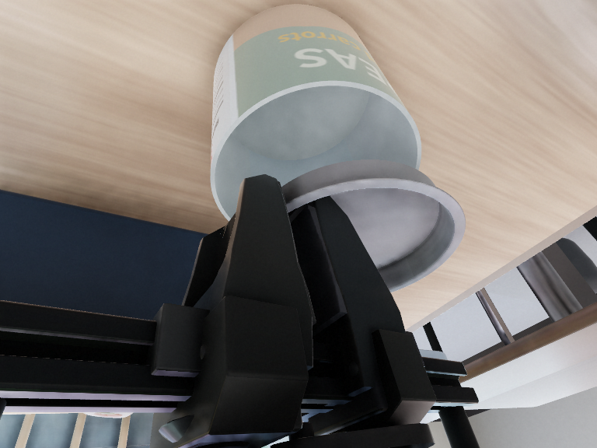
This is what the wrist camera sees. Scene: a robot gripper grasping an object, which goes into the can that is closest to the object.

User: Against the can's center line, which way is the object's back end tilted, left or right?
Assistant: Left

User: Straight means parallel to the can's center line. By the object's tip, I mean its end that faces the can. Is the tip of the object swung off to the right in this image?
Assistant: Yes.

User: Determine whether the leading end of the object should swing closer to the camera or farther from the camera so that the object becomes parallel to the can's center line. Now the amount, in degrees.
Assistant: 3° farther

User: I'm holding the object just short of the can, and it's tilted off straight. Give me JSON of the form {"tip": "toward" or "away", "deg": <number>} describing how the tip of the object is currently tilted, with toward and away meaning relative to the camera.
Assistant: {"tip": "toward", "deg": 3}

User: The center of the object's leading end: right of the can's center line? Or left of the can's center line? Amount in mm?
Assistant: 4 mm right

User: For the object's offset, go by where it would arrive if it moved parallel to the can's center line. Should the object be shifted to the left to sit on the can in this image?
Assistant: Yes

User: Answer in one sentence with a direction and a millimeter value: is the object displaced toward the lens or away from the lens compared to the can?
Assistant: It is displaced 16 mm away from the lens.

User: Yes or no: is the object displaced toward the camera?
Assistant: No
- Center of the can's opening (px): (318, 182)
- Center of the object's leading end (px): (346, 229)
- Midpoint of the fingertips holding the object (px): (270, 217)
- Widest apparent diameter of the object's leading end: 189 px
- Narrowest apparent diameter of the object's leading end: 110 px
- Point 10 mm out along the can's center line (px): (324, 206)
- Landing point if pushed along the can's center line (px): (340, 212)
